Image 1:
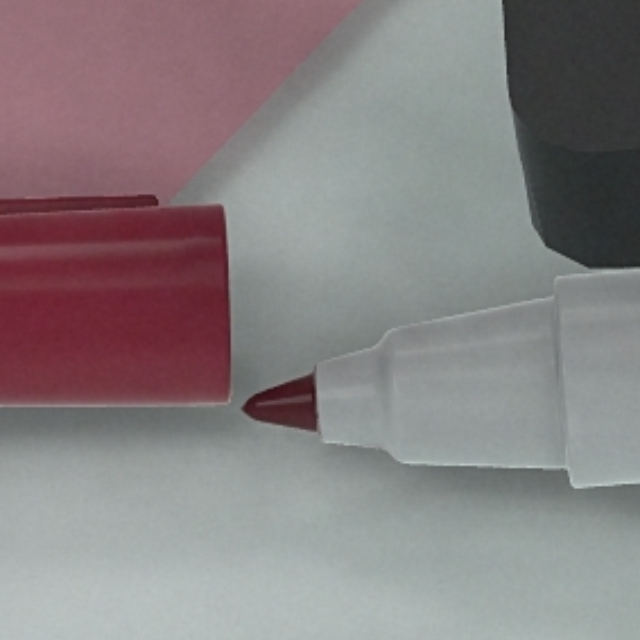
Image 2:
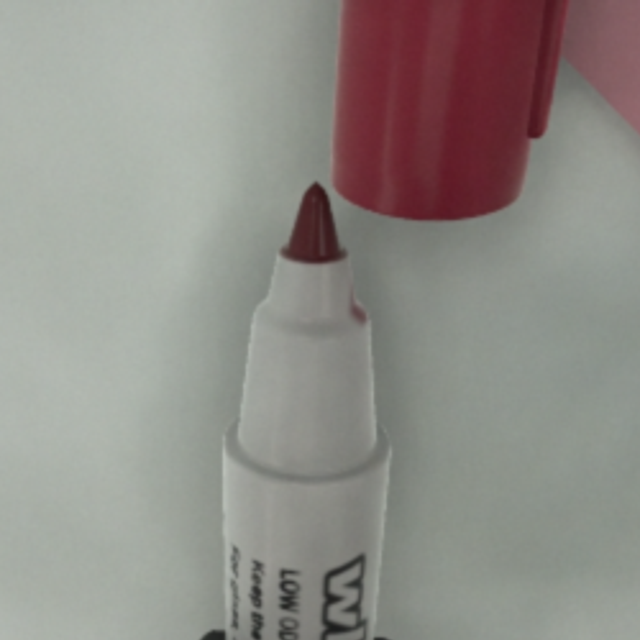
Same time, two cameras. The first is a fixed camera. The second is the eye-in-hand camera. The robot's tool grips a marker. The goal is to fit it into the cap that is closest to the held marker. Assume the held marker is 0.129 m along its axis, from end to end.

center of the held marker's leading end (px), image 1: (239, 409)
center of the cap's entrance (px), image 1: (227, 304)
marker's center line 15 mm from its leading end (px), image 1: (433, 393)
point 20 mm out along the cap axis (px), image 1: (484, 296)
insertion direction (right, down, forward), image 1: [-1.00, 0.03, -0.05]
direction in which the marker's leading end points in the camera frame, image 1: [-1.00, 0.08, 0.04]
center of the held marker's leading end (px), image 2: (316, 180)
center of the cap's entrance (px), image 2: (425, 182)
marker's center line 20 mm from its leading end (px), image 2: (308, 392)
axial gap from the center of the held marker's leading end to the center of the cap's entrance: 0.6 mm
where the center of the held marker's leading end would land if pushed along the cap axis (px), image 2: (316, 173)
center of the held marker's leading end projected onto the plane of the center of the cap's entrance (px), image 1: (231, 409)

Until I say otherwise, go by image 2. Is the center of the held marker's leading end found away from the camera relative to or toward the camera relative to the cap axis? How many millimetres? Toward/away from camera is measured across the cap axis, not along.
away, 1.1 mm

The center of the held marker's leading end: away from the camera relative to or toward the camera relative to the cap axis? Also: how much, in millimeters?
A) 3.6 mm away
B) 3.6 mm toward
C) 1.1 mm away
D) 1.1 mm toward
C

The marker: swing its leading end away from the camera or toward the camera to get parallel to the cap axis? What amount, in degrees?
toward, 6°

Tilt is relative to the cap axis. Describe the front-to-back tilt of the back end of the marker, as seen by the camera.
Leaning toward the camera

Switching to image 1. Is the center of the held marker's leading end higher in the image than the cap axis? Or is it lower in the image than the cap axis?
lower

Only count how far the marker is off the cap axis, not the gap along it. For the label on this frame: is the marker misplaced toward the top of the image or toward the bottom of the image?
Bottom
